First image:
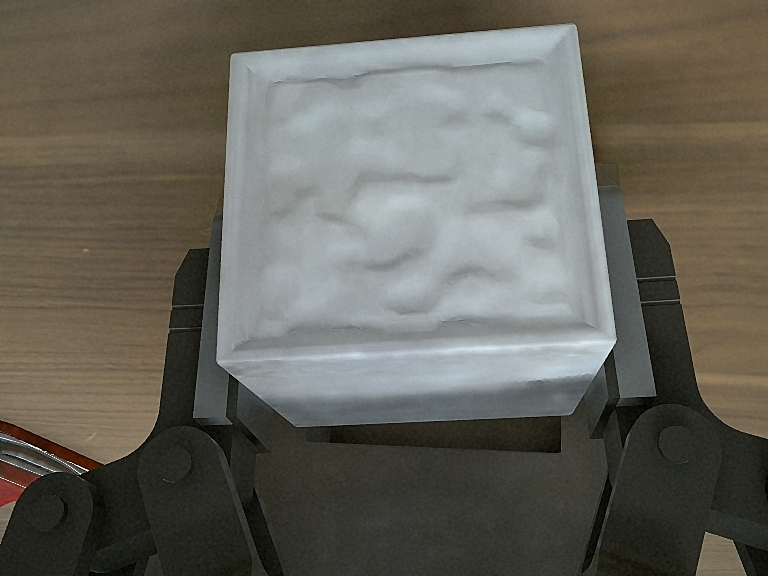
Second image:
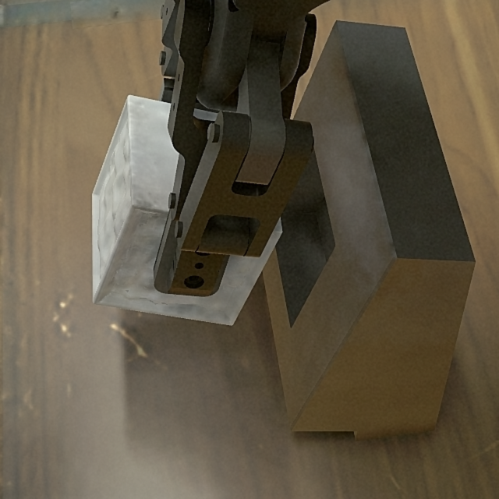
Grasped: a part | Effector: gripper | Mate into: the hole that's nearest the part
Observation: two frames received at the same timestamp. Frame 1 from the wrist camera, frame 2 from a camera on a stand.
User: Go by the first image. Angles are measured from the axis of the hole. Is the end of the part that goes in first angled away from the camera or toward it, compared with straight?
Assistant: away
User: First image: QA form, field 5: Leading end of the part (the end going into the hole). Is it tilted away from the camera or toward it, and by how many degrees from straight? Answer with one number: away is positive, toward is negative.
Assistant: 7°
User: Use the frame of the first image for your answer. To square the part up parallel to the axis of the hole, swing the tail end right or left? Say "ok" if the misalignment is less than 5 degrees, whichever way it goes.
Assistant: ok
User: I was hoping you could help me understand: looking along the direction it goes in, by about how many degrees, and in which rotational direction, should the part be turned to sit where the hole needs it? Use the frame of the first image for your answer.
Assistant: 6° clockwise
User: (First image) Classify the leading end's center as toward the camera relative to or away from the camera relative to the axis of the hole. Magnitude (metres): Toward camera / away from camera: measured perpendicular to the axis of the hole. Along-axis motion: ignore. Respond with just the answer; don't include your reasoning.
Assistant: 0.0004 m away
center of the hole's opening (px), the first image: (436, 333)
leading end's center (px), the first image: (425, 298)
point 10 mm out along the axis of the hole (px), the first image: (430, 316)
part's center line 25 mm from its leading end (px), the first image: (417, 254)
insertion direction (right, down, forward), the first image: [0.18, 0.41, 0.89]
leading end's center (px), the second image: (250, 224)
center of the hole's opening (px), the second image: (299, 226)
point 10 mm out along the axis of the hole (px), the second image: (273, 225)
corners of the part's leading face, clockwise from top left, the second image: (268, 123), (285, 232), (233, 326), (221, 218)
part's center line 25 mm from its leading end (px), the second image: (184, 212)
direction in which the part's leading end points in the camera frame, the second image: [0.93, 0.17, 0.32]
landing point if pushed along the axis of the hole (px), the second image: (299, 227)
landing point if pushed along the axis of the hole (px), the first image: (437, 331)
